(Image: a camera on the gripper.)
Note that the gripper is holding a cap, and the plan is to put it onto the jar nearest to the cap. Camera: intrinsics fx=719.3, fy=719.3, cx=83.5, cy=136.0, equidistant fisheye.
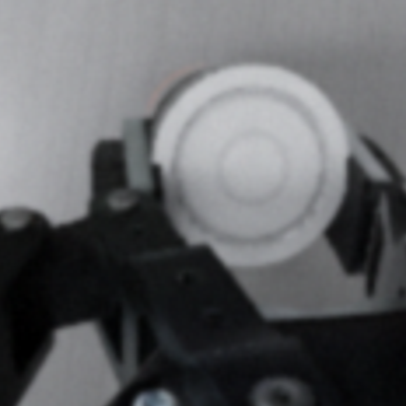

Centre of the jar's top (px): (234, 152)
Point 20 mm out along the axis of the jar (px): (247, 164)
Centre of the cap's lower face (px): (241, 157)
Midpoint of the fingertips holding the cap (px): (226, 149)
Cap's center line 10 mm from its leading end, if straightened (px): (248, 164)
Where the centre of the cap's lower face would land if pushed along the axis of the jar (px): (234, 152)
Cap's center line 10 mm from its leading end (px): (250, 165)
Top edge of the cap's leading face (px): (243, 62)
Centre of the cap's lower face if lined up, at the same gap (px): (240, 158)
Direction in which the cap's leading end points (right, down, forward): [0.02, -0.14, 0.99]

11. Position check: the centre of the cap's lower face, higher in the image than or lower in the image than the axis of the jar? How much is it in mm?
Higher, 0.2 mm
